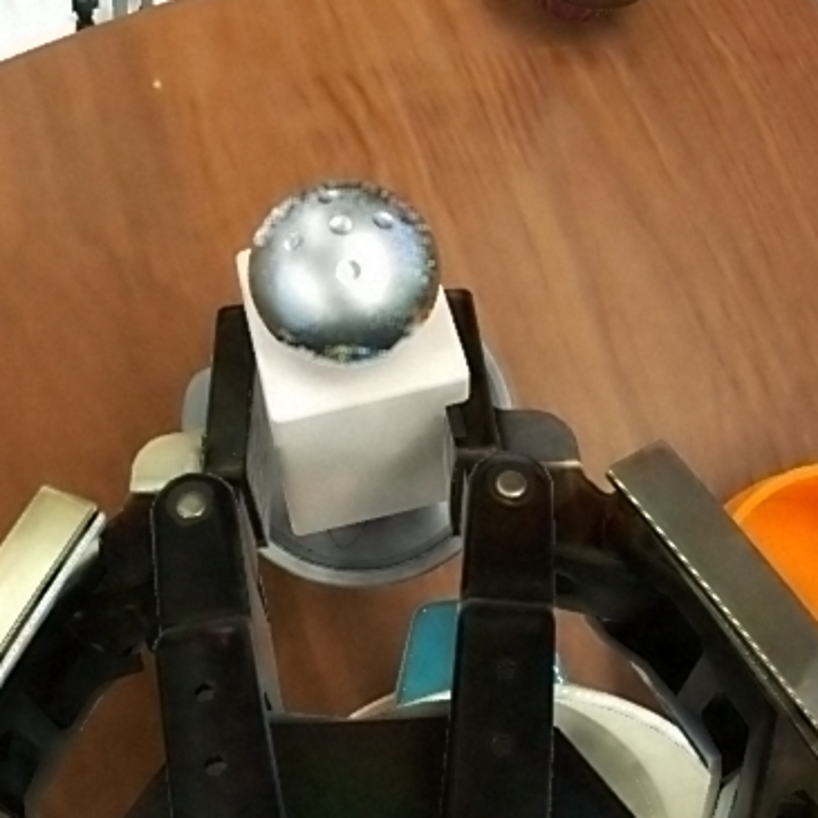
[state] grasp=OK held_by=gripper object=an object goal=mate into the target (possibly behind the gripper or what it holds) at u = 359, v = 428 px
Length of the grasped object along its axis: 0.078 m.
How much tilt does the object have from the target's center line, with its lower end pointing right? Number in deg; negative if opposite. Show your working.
Lower end at (360, 437)
50 mm back along its center line: (349, 328)
If it were straight, that would be at (360, 376)
The difference has a component of 11.0 px left
At about 6.7 px/mm, that's 11.0 / 6.7 = 1.6 mm
Its rear end leans asin(1.6 / 50) = 2° that way, so its lower end points right
So: 2
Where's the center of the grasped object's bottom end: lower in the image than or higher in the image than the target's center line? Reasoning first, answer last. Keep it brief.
Lower end at (360, 437), target at (359, 428)
Gap along the axis ≈ 4.2 mm
Pushed straight in, it lands at (360, 441)
Its miss has a component of 12.6 px toward the bottom of the picture
Scale that way ≈ 4.72 px/mm
Offset = 12.6 / 4.72 = 2.7 mm
So: lower
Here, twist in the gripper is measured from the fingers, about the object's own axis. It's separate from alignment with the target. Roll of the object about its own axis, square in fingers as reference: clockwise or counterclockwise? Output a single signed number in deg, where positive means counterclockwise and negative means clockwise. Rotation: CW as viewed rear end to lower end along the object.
10
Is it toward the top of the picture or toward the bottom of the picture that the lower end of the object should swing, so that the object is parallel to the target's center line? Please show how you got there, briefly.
Lower end at (360, 437)
50 mm back along its center line: (349, 328)
If it were straight, that would be at (360, 376)
The difference has a component of 48.5 px toward the top of the picture
At about 6.42 px/mm, that's 48.5 / 6.42 = 7.6 mm
Its rear end leans asin(7.6 / 50) = 9° that way, so its lower end points toward the bottom of the picture
So: up
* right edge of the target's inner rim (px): (501, 428)
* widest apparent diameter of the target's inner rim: 282 px
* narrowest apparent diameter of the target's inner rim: 272 px
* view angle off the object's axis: 19°
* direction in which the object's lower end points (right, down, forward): [0.06, 0.31, 0.95]
